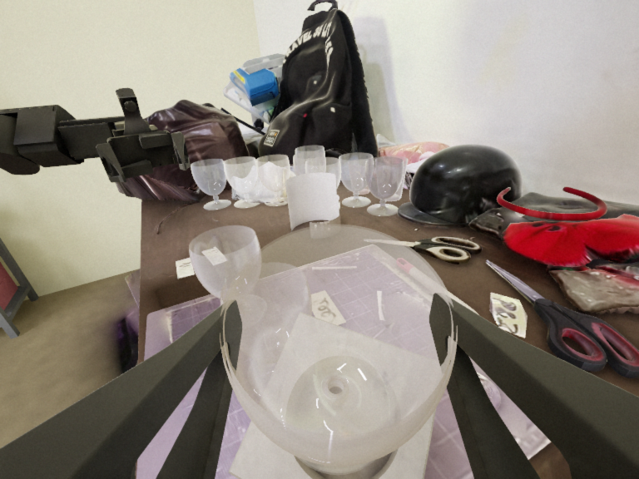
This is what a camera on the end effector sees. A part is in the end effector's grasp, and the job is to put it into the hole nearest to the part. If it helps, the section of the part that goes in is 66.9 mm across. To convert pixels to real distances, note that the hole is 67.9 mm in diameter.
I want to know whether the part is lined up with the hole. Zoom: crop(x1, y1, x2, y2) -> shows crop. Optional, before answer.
crop(230, 179, 530, 479)
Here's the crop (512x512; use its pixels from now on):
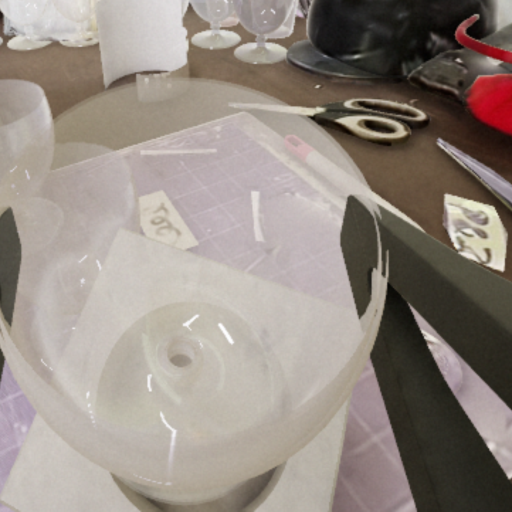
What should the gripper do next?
Swing the part's back end 5 degrees left and 9 degrees toward the bottom of the picture, pivoting on its leading end. Move the part 2.8 mm right and 6.7 mm toward the bottom of the picture. Then guide it straight in.
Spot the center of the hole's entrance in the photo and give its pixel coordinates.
(192, 404)
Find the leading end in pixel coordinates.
(180, 378)
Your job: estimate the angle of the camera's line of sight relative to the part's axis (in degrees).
15 degrees
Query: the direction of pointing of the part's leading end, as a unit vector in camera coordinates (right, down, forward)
[0.04, 0.68, 0.73]
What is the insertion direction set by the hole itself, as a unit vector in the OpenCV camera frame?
[0.12, 0.56, 0.82]
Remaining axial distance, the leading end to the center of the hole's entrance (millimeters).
Unclear when looking along the axis: roughly 3 to 24 mm. A look from the side would settle it.
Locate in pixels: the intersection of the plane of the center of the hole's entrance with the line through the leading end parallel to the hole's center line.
(183, 382)
